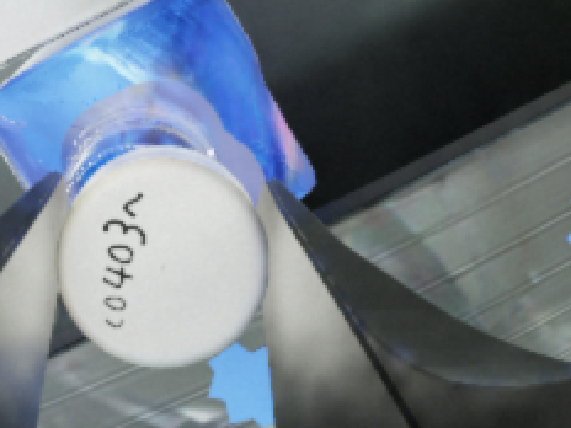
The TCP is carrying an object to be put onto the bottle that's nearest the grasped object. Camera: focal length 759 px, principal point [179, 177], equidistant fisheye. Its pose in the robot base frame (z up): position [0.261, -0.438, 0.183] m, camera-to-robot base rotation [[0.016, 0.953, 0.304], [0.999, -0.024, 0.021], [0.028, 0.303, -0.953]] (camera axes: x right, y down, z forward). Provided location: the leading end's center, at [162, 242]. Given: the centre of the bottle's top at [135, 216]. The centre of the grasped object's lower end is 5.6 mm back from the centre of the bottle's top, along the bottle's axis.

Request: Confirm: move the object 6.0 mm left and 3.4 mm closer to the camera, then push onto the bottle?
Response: No. Swing the object's rear end 12.6 degrees farther from the camera, pivoting on its leading end. Then make that move, and slide it straight on.

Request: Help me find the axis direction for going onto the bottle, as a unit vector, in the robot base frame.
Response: [0.00, 0.00, -1.00]

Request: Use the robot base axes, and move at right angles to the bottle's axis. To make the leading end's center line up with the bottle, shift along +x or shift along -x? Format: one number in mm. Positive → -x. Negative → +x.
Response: +3.7

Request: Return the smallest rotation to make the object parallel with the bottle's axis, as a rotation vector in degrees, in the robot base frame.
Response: [0, 13, 0]
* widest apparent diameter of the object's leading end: 193 px
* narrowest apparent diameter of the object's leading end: 188 px
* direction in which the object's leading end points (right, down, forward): [-0.02, -0.09, 1.00]
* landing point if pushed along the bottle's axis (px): [162, 232]
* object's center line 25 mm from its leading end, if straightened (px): [163, 295]
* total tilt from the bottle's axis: 12.6 degrees
